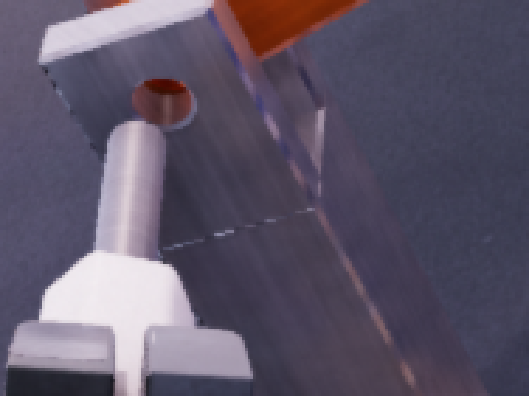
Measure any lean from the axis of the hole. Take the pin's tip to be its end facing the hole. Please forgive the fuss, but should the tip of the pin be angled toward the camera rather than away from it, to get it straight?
Yes
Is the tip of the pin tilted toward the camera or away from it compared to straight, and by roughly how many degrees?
Away from the camera, 8°
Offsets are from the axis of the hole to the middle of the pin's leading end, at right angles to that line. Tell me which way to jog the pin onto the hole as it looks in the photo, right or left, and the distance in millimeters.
Right, 1.9 millimeters
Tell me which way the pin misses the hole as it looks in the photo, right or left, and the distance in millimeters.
Left, 1.9 millimeters
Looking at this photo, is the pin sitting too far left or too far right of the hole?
It's sitting too far left.
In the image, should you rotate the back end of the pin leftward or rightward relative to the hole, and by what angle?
Leftward, 2°
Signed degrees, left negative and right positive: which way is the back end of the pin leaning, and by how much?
+2°
